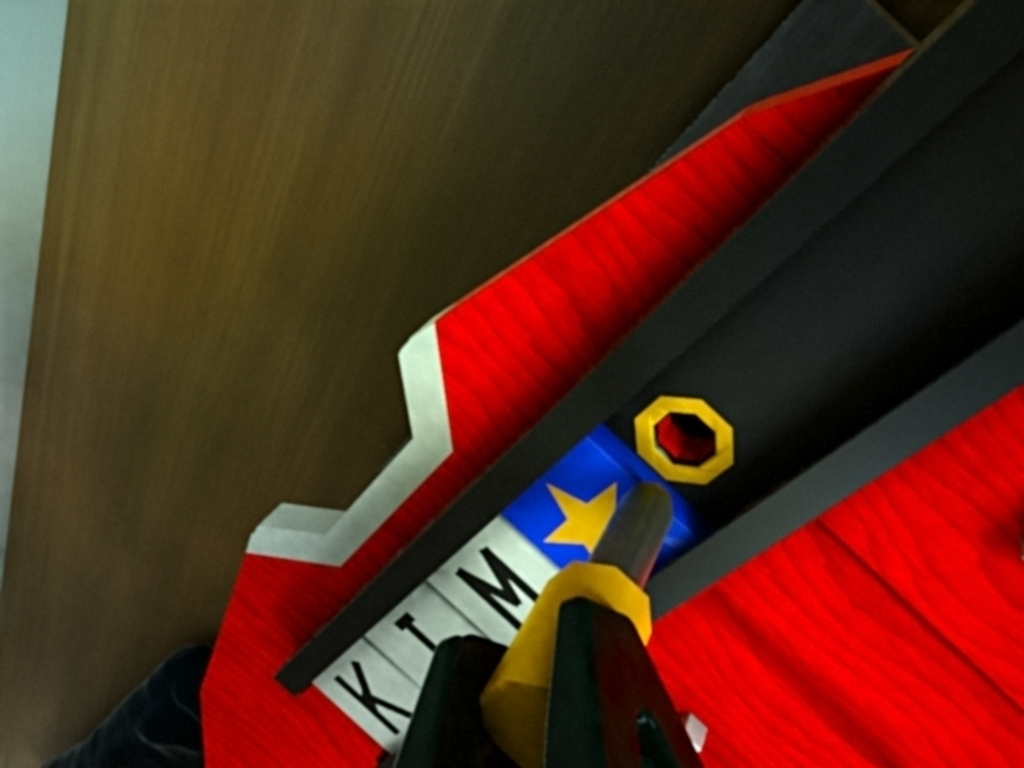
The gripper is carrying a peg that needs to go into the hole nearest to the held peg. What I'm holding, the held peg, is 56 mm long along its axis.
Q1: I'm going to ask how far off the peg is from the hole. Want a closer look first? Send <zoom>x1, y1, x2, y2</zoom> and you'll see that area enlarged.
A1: <zoom>500, 360, 800, 660</zoom>
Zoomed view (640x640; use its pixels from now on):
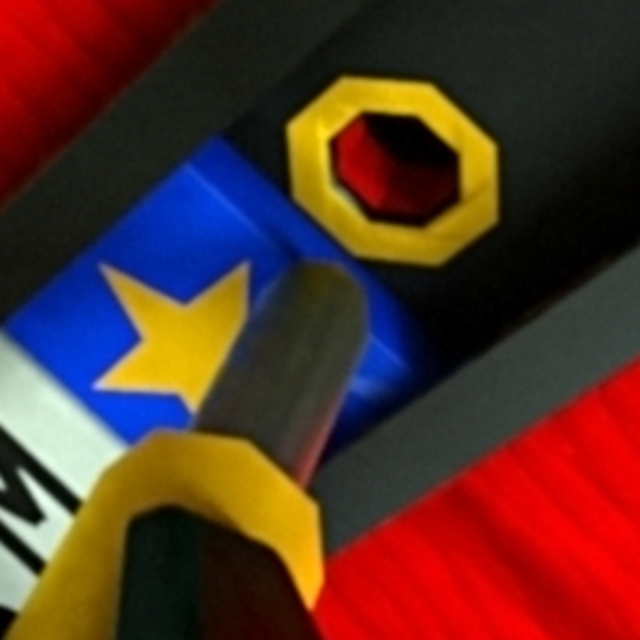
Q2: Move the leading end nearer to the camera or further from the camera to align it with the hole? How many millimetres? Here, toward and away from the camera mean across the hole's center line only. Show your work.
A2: Leading end at [325, 295], hole at [391, 172]
Gap along the axis ≈ 11.0 mm
Pushed straight in, it lands at [360, 225]
Its miss has a component of 60.9 px further from the camera
Scale that way ≈ 9.33 px/mm
Offset = 60.9 / 9.33 = 6.5 mm
Answer: 6.5 mm nearer
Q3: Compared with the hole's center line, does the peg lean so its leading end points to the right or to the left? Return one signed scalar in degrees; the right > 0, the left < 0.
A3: 0
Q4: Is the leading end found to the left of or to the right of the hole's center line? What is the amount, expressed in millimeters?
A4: 0.4 mm left
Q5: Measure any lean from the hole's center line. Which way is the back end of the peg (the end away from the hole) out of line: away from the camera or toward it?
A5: Toward it
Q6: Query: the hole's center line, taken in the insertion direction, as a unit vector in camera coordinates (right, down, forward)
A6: [0.40, -0.46, 0.79]
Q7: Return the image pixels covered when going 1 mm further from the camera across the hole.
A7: 9.5
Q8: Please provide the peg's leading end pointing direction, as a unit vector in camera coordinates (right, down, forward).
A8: [0.39, -0.44, 0.81]
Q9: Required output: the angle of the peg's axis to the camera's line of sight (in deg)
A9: 37
